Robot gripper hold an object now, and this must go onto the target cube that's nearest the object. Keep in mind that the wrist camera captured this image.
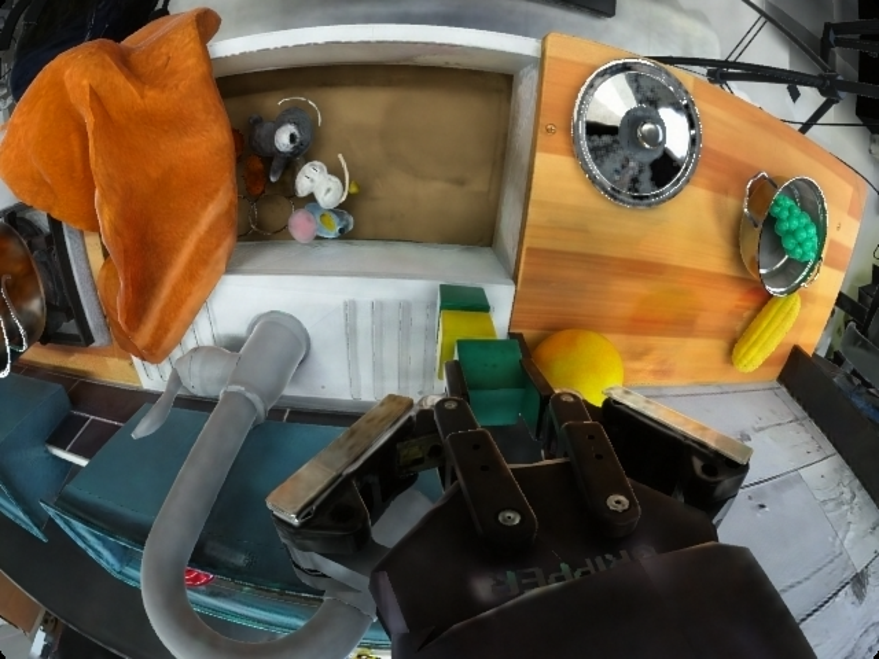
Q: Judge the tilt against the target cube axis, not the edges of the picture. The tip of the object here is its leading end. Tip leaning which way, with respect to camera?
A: Toward the camera.
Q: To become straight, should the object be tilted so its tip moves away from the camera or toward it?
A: It should be tilted so its tip moves away from the camera.
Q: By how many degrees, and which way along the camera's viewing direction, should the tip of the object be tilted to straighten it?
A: 14° away from the camera
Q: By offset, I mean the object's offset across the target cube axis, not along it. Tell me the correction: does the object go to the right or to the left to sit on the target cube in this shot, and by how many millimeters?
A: To the left, 8 millimeters
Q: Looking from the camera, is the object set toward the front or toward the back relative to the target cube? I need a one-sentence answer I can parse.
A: It is set toward the front.
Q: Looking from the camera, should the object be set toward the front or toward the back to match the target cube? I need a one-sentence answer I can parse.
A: It should be set toward the back.
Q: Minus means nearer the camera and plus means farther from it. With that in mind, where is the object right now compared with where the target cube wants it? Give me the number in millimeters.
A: -7 mm
